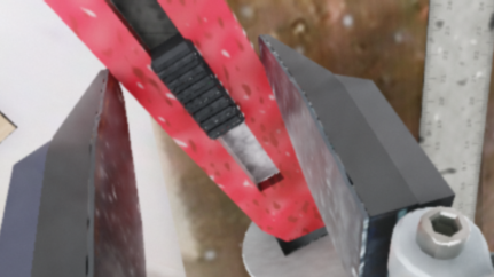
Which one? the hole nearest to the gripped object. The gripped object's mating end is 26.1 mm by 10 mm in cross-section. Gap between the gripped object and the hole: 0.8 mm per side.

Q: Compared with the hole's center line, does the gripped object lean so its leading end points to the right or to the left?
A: right
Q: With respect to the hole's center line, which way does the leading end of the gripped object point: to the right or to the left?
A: right
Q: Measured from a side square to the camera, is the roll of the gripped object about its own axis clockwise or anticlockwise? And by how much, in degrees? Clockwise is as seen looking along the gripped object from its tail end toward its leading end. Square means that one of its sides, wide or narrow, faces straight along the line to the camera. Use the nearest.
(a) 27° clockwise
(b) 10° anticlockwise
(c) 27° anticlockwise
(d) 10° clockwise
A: d
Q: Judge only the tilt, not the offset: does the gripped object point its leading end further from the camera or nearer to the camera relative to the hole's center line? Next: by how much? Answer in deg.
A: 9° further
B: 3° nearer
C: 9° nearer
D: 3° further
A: A
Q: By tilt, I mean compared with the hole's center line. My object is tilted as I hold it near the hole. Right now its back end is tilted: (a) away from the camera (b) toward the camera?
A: b
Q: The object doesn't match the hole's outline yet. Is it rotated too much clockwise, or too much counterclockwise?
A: It's rotated too much clockwise.
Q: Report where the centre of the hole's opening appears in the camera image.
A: (315, 227)
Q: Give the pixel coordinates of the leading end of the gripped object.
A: (312, 219)
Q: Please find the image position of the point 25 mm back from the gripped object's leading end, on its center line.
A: (280, 175)
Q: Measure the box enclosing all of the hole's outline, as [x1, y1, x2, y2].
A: [274, 200, 357, 256]
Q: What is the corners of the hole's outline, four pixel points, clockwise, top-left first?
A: (274, 236), (343, 200), (357, 218), (285, 256)
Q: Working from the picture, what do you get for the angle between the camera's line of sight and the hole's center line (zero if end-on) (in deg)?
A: 48°
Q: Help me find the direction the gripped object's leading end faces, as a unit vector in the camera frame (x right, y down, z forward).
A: [0.42, 0.55, 0.73]
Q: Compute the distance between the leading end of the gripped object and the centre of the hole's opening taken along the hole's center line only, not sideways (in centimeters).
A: 0.39 cm
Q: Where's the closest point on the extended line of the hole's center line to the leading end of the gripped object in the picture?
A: (312, 219)
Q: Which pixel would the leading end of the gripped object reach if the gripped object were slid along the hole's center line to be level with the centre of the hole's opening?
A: (315, 227)
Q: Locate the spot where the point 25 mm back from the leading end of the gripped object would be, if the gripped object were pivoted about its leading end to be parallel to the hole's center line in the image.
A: (288, 163)
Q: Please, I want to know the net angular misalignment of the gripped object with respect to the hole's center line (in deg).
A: 12°
